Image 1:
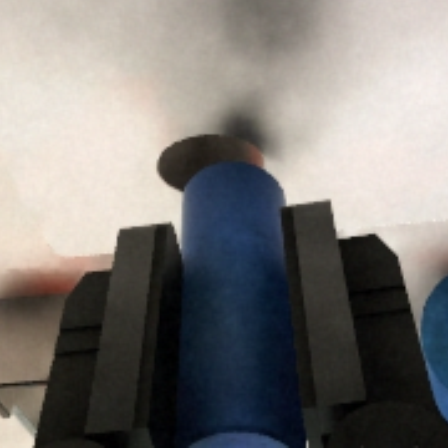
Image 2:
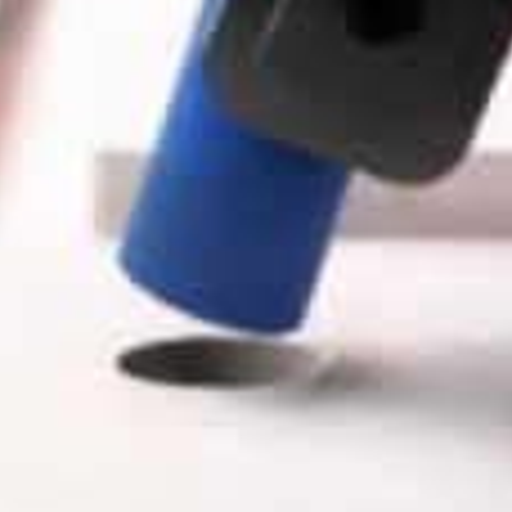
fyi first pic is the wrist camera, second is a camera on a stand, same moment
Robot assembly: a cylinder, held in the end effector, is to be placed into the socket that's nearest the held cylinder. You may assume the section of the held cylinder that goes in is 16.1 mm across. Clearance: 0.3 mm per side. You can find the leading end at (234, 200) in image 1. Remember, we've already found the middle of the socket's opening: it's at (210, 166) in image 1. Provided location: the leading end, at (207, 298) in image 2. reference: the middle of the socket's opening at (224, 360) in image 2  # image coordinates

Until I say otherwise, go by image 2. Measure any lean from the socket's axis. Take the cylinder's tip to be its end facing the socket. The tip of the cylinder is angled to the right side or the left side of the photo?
It is angled to the left side.

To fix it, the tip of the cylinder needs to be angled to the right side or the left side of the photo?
It needs to be angled to the right side.

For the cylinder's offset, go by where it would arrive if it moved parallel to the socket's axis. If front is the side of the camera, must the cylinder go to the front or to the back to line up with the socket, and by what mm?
To the back, 3 mm.

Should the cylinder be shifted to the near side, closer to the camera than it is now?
No
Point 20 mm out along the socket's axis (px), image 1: (212, 281)
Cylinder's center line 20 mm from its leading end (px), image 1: (235, 292)
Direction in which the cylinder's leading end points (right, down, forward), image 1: [0.01, -0.54, 0.84]
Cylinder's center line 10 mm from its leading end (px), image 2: (246, 183)
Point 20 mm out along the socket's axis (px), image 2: (221, 117)
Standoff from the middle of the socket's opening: 6 mm
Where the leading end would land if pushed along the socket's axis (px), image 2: (207, 371)
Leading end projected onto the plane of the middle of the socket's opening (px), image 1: (232, 168)
